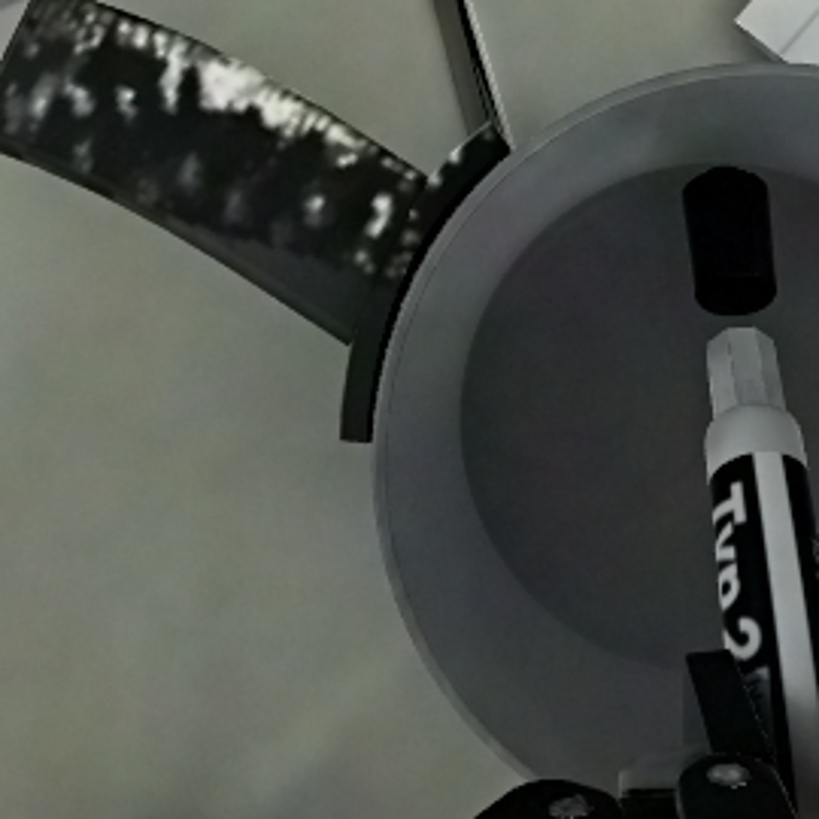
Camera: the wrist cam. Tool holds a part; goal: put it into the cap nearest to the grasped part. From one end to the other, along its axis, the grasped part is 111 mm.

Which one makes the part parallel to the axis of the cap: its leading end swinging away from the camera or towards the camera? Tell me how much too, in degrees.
Towards, 13 deg
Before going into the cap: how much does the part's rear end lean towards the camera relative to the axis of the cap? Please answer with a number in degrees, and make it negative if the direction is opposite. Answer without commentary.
+13
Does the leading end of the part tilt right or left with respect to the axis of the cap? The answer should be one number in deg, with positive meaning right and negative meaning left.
-2
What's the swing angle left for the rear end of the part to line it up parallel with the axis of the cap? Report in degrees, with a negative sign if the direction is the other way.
+2
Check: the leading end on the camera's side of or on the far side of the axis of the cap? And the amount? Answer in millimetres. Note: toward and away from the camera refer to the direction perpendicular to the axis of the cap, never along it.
Camera's side, 3.7 mm
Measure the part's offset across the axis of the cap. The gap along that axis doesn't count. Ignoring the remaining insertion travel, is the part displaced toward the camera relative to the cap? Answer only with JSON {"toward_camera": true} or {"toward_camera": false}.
{"toward_camera": true}
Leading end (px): (739, 350)
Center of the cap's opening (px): (736, 295)
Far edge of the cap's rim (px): (738, 313)
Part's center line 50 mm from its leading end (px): (772, 582)
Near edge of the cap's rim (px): (734, 276)
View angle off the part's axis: 47 deg
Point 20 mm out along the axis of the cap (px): (745, 385)
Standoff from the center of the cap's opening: 14.6 mm
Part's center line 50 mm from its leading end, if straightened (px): (762, 610)
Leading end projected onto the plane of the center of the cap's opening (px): (732, 285)
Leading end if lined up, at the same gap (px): (743, 360)
